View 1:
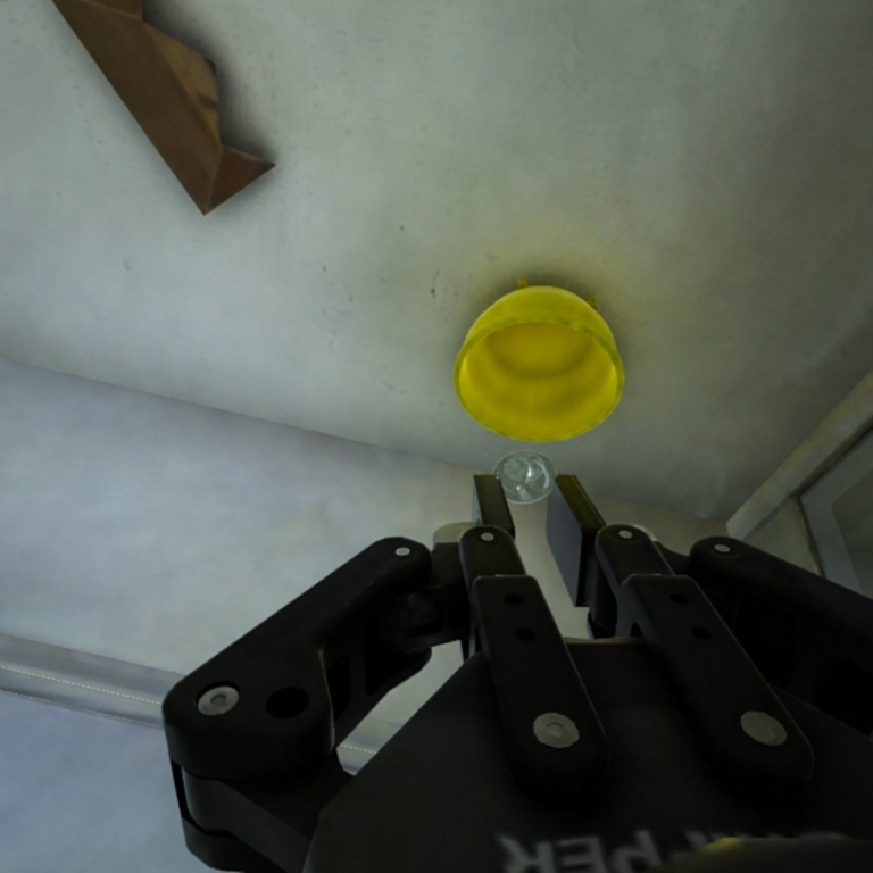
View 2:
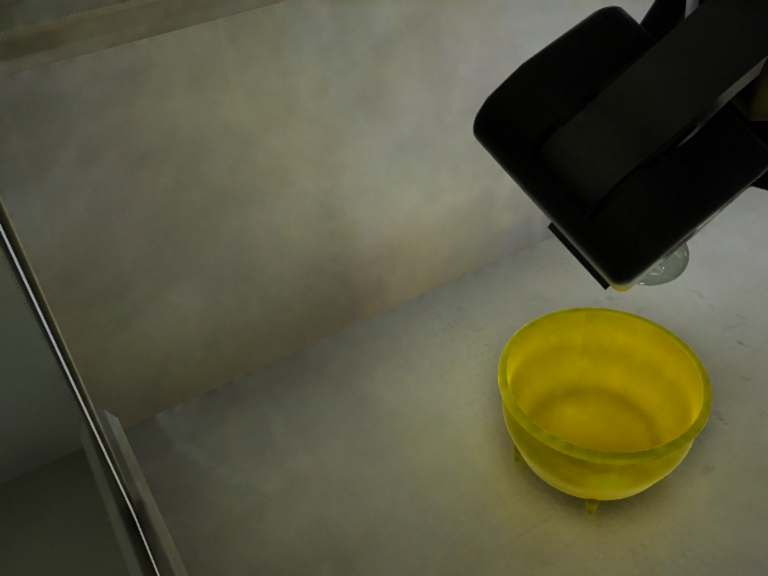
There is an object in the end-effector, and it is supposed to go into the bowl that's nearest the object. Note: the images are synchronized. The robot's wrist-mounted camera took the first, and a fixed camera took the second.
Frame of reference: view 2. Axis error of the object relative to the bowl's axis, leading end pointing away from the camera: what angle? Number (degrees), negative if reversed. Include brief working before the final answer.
Leading end at x=645, y=262
10 mm back along its center line: x=648, y=234
If it were straight, that would be at x=651, y=230
The difference has a component of 4.2 px towards the camera
At about 2.42 px/mm, that's 4.2 / 2.42 = 1.7 mm
Its back end leans asin(1.7 / 10) = 10° that way, so its leading end points away from the camera
Answer: +10

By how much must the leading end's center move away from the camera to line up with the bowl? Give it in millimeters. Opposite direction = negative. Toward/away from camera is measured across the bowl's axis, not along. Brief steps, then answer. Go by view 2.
View 2: leading end at x=645, y=262, bowl at x=602, y=374
View 1: leading end at x=523, y=468, bowl at x=535, y=386
Let g be the gap along the axis, d the offset away from view 2's camera, and s the offset to the right in view 2
s ≈ 5.6 mm
In view 2 it looks 29.0 mm out along the axis: 0.7 g + 0.71 d - 0.01 s = 29.0
In view 1 it looks -1.7 mm across the axis (right is positive): -0.88 d - 0.47 s = -1.7
Solving: g = 42.6 mm, d = -1.1 mm
Answer: +1.1

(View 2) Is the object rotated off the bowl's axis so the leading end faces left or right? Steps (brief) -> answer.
Leading end at x=645, y=262
10 mm back along its center line: x=648, y=234
If it were straight, that would be at x=651, y=230
The difference has a component of 2.3 px left
At about 4.41 px/mm, that's 2.3 / 4.41 = 0.5 mm
Its back end leans asin(0.5 / 10) = 3° that way, so its leading end points right
Answer: Right
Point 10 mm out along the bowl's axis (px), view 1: x=534, y=405
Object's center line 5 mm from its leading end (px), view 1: x=525, y=481
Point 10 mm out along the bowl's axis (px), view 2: x=606, y=349
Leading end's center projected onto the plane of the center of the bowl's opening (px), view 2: x=622, y=381
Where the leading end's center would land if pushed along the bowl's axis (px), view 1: x=531, y=374
